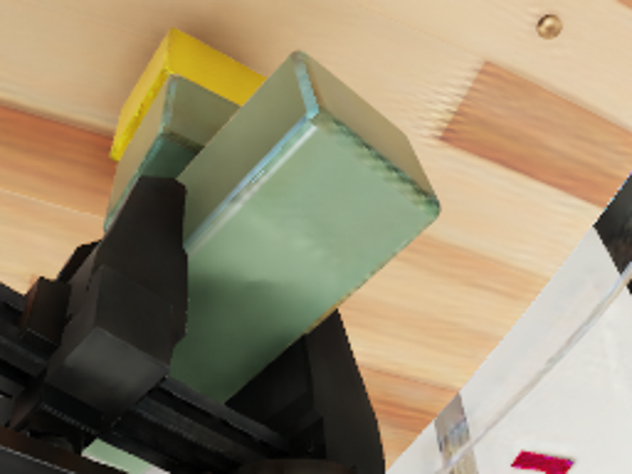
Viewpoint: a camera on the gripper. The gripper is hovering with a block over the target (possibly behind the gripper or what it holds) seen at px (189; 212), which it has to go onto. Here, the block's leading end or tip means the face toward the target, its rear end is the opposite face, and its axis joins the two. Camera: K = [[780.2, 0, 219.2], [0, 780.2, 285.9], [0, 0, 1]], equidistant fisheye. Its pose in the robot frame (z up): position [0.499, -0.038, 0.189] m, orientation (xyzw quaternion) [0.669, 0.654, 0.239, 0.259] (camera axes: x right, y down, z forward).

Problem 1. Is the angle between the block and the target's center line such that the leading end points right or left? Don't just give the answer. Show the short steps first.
Leading end at [209, 241]
20 mm back along its center line: [212, 302]
If it were straight, that would be at [205, 307]
The difference has a component of 6.0 px right
At about 5.34 px/mm, that's 6.0 / 5.34 = 1.1 mm
Its rear end leans asin(1.1 / 20) = 3° that way, so its leading end points left
Answer: Left
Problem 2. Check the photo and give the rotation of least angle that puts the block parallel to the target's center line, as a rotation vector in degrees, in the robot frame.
[4, 3, 0]
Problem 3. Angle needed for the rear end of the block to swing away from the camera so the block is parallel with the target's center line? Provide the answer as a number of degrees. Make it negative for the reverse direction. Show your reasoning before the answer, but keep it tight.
If it were straight, the block would be seen about 38° from end-on
It's seen about 35° from end-on
Its rear end leans 38 - 35 = 3° toward the camera, so its leading end points away from the camera
Answer: 3
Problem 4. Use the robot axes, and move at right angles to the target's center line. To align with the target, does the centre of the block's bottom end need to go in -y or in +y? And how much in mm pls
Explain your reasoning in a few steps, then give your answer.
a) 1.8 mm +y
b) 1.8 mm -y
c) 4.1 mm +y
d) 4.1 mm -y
Move right ≈ -4.4 mm, along [0.10, 1.00, 0.00]
Move away from the camera ≈ -2.9 mm, along [1.00, -0.10, 0.00]
y: -4.4 × 1.0 + -2.9 × -0.1 = -4.1 mm
Answer: d
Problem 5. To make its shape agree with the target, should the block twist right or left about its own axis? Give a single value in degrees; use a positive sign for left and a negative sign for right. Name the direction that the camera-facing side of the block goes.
14
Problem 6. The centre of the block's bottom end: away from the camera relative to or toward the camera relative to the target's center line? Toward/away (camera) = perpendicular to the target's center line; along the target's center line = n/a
Away
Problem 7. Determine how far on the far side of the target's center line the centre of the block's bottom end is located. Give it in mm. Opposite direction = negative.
2.9
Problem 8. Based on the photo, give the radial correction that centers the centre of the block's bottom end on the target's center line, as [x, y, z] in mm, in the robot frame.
[-3.3, -4.1, 0.0]
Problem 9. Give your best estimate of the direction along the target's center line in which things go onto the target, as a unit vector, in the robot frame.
[0.00, 0.00, -1.00]
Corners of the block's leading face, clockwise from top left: [296, 42], [408, 135], [144, 390], [38, 334]
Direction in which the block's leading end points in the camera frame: [-0.04, -0.61, 0.79]
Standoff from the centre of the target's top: 5.8 mm
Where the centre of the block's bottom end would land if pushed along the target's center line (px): [209, 224]
